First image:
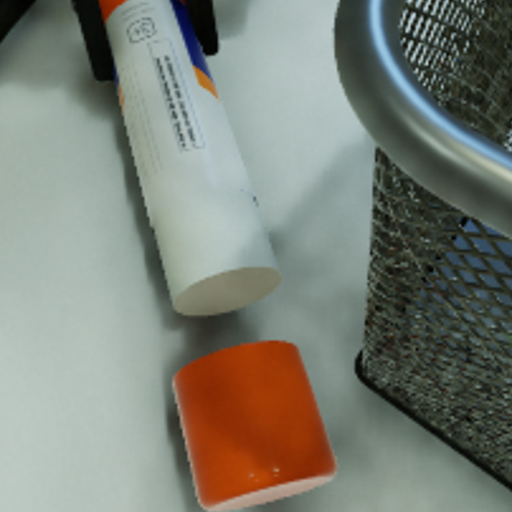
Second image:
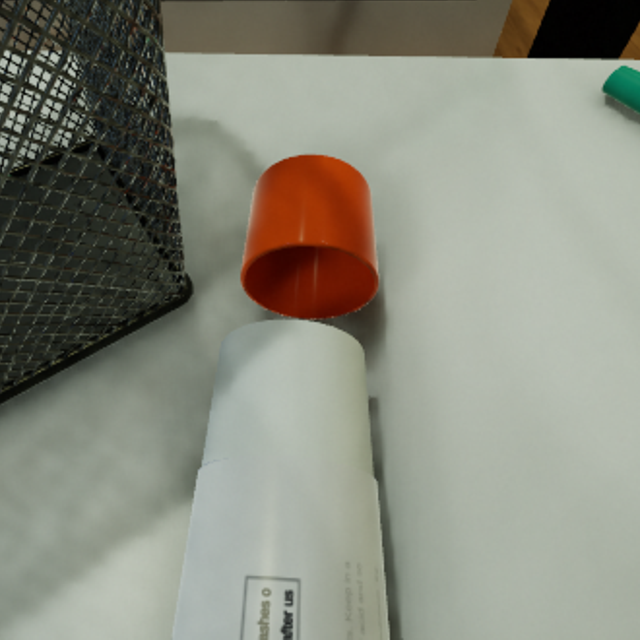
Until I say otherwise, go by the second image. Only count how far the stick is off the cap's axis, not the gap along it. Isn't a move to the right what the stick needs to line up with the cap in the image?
Yes
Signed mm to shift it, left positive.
-2.6 mm
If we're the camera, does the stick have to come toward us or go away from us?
away from us
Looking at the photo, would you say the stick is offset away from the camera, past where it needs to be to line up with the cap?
No
